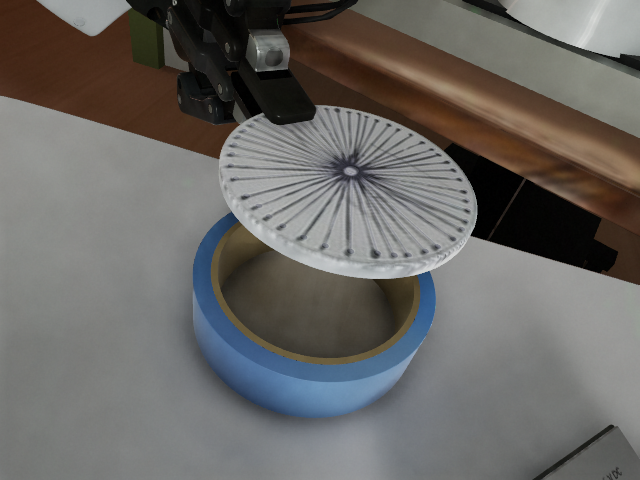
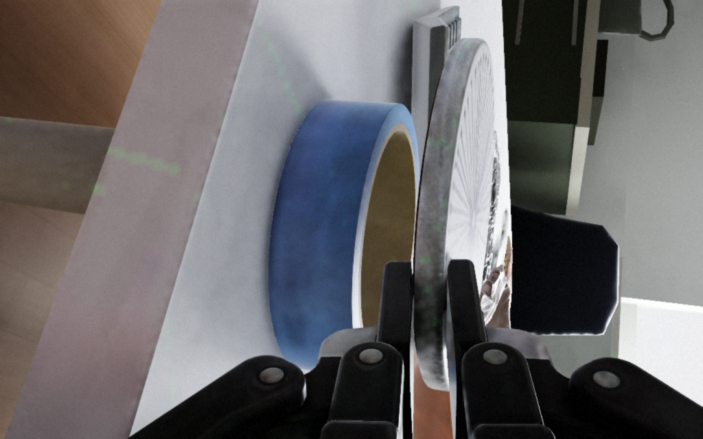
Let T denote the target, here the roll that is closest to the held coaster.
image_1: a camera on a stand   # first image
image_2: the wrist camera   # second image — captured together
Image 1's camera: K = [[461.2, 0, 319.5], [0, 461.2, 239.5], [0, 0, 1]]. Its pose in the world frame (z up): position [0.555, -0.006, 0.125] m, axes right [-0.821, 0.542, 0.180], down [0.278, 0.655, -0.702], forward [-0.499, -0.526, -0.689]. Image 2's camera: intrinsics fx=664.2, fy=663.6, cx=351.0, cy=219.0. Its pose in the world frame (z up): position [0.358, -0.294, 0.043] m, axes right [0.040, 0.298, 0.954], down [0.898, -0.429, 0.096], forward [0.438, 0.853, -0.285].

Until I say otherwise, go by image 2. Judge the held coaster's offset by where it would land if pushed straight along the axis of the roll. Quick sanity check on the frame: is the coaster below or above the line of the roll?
Above
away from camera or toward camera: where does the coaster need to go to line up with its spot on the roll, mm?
away from camera, 27 mm
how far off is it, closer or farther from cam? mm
closer, 27 mm
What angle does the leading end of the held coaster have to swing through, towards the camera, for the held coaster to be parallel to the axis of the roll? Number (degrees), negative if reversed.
0
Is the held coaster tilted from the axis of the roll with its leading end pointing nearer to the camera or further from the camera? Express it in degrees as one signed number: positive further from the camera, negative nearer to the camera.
0
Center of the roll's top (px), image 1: (318, 271)
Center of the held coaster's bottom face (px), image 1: (347, 185)
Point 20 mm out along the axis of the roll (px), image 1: (328, 235)
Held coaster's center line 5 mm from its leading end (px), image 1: (350, 175)
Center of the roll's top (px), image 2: (391, 241)
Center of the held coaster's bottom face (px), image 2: (447, 214)
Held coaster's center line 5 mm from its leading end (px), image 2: (464, 215)
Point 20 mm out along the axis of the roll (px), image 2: (448, 248)
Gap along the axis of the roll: 23 mm
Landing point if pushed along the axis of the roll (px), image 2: (375, 207)
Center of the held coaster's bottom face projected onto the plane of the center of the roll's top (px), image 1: (336, 225)
